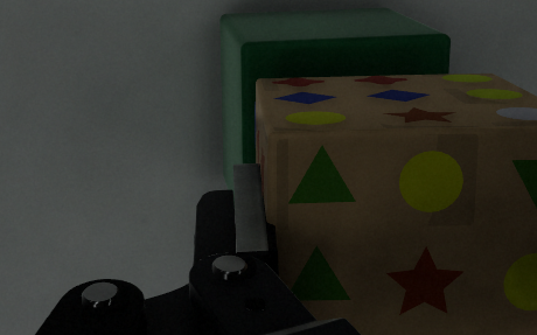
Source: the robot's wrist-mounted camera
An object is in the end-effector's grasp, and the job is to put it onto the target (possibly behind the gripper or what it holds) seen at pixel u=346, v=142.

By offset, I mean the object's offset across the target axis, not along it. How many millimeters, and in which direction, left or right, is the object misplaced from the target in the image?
3.7 mm, right

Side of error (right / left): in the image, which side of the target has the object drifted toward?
Right

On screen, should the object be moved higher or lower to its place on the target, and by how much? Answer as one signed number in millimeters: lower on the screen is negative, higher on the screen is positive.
+8.5 mm

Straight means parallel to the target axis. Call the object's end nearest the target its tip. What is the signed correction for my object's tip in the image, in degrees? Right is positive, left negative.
-6°

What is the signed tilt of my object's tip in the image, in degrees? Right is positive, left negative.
6°

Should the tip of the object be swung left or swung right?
It should be swung left.

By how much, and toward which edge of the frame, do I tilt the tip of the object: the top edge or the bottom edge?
3° toward the top edge

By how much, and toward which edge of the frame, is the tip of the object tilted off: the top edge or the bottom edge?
3° toward the bottom edge

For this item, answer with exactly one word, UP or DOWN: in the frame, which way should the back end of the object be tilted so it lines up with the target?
DOWN
